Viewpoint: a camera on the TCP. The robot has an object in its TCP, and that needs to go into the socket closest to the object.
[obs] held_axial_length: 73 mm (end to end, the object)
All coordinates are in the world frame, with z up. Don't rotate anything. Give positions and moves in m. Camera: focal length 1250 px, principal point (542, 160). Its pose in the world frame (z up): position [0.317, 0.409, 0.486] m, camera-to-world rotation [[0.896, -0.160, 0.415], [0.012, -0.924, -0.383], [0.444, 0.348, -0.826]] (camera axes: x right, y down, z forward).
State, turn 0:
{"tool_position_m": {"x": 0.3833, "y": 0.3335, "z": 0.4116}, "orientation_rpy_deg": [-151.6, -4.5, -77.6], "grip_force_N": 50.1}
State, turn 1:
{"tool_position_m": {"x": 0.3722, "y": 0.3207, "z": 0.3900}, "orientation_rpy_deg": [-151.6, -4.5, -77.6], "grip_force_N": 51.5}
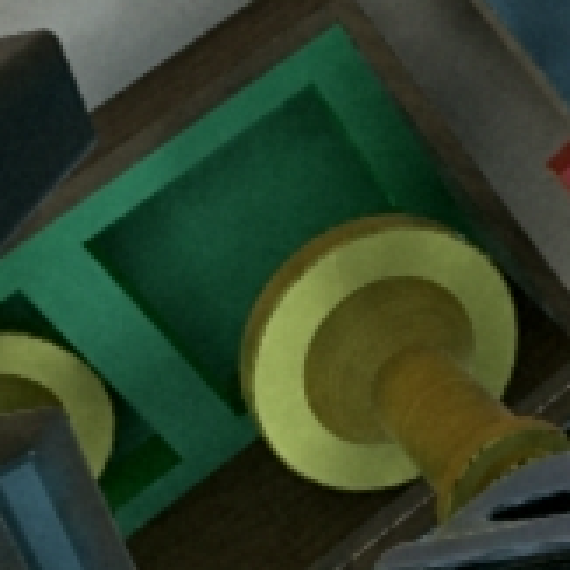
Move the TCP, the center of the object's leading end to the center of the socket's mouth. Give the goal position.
{"x": 0.3663, "y": 0.3211, "z": 0.3566}

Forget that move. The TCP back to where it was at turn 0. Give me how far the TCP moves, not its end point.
{"x": 0.0111, "y": 0.0128, "z": 0.0216}
